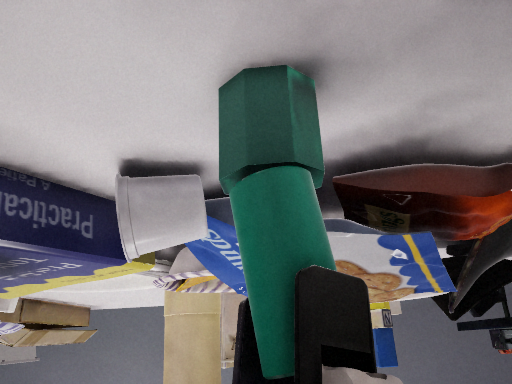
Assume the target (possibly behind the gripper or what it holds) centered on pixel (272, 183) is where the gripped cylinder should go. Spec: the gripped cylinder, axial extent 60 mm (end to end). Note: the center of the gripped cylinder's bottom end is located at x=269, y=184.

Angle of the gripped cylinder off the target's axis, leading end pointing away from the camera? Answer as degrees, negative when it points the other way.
0

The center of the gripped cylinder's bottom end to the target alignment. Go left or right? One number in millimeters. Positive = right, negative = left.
1.0

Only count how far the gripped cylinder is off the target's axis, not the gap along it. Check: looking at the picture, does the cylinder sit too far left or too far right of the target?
Too far left

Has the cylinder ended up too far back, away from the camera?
No

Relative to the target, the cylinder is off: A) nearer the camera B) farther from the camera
A

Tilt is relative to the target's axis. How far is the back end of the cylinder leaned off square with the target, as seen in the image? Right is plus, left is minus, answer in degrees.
11°

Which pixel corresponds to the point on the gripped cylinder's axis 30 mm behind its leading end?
x=292, y=267

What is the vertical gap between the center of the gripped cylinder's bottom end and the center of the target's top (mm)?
3.3 mm

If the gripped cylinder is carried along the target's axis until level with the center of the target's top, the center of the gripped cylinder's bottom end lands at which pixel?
x=269, y=175
